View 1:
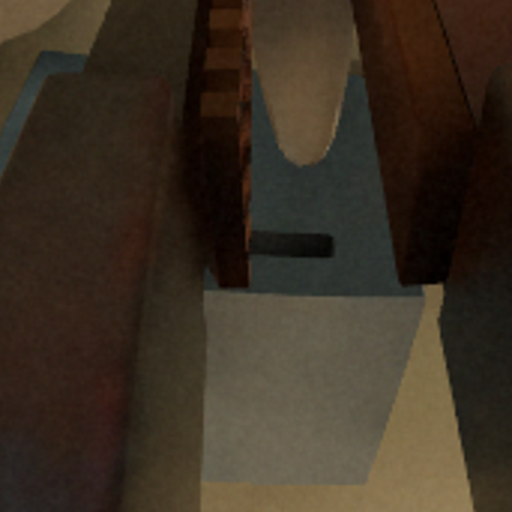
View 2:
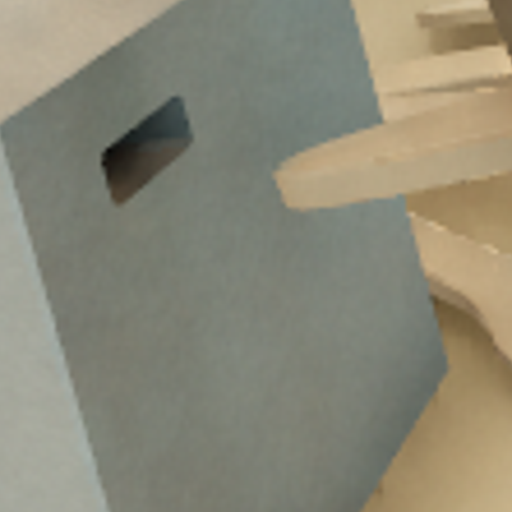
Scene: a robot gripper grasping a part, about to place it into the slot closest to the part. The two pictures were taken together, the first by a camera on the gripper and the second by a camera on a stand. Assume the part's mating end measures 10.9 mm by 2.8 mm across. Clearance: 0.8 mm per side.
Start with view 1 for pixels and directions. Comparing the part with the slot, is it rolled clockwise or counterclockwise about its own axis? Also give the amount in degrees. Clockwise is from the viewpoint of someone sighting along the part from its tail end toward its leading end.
Counterclockwise, 1°
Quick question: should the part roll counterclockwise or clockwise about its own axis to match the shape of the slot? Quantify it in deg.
Clockwise, 1°
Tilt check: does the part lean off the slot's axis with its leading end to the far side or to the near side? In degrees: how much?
Far side, 7°
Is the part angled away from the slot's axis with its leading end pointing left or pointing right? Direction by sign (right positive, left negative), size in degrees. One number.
6
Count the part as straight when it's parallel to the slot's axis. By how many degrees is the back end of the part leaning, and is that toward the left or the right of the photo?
6°, toward the left.
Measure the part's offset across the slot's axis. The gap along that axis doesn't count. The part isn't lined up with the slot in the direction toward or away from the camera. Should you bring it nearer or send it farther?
Nearer
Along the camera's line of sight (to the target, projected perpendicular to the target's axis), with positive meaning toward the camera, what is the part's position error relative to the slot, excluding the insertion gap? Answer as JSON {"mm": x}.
{"mm": -3}
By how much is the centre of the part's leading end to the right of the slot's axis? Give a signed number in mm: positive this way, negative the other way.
1
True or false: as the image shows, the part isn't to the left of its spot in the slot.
True
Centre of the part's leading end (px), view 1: (305, 159)
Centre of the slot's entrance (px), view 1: (283, 244)
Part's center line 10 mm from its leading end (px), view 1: (303, 96)
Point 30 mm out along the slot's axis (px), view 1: (307, 37)
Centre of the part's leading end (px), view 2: (282, 185)
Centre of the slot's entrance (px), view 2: (149, 148)
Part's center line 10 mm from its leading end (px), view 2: (408, 152)
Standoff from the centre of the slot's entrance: 11 mm
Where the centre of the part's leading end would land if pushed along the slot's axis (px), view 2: (148, 196)
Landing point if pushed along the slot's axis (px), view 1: (296, 228)
